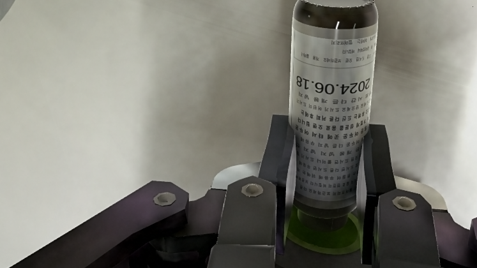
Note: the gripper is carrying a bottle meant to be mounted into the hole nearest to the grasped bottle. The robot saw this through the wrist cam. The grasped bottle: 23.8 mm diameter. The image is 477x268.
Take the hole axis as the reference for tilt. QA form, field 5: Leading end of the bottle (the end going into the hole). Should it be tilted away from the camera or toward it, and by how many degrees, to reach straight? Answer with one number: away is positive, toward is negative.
-7°
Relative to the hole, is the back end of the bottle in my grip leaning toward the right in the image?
No
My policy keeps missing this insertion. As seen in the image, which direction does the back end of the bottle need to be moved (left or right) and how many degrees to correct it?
Right, 9 degrees
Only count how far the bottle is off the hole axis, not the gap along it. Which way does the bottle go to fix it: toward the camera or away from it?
Away from the camera, 1.5 mm.
